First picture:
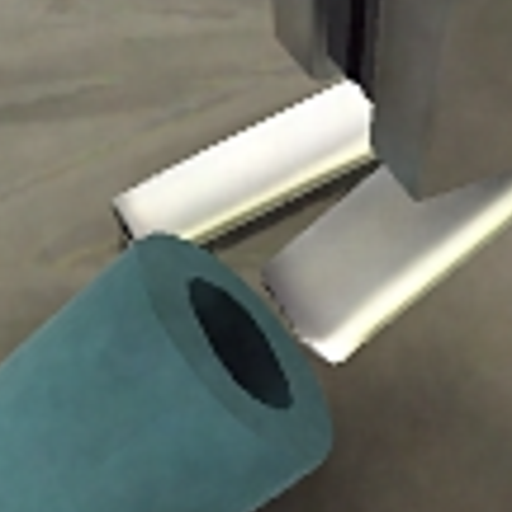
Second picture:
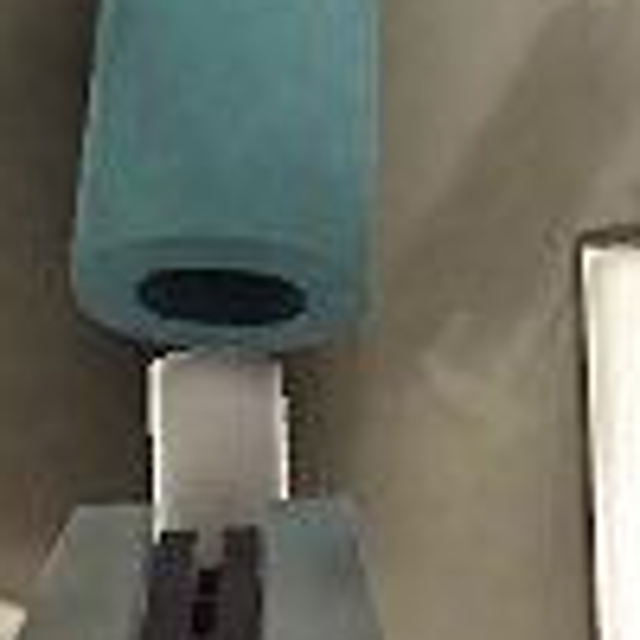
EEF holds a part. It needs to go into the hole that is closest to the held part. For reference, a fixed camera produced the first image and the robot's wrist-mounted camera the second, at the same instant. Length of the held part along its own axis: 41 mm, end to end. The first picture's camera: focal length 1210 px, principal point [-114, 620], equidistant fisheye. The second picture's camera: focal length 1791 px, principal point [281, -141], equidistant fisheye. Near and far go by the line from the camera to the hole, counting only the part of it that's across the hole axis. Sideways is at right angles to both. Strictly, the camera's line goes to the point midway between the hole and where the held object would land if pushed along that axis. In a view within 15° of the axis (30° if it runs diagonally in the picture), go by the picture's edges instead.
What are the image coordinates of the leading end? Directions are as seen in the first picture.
[295, 318]
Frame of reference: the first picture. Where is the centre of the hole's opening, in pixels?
[240, 342]
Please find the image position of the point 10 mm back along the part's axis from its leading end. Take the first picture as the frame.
[414, 220]
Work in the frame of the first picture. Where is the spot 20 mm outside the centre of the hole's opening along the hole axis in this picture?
[483, 149]
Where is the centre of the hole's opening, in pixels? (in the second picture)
[220, 298]
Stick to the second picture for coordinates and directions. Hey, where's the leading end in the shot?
[215, 361]
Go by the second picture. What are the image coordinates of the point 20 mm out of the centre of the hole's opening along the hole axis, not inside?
[200, 617]
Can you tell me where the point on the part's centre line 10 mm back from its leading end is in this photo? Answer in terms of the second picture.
[221, 522]
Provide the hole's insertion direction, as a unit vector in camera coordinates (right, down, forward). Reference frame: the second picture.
[0.04, -0.79, 0.61]
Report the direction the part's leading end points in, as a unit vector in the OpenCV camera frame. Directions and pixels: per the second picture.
[-0.05, -0.85, 0.52]
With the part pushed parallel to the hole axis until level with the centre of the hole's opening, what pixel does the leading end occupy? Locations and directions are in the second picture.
[219, 307]
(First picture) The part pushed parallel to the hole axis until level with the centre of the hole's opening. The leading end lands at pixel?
[254, 350]
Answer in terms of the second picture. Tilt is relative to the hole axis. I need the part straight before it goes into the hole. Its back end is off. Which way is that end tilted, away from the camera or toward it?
Away from the camera.
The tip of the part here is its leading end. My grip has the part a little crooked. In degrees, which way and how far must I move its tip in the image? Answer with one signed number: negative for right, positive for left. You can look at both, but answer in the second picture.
-6°
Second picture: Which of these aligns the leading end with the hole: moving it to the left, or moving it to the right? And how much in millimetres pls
Right, 0.1 mm
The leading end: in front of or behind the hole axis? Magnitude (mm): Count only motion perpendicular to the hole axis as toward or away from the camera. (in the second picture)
Behind, 1.5 mm
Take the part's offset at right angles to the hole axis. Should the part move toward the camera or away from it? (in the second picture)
toward
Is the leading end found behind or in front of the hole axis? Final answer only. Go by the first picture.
Behind
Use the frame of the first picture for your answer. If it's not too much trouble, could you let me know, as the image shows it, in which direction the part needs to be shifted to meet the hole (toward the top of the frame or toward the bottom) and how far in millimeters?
Toward the top of the frame, 0.9 mm
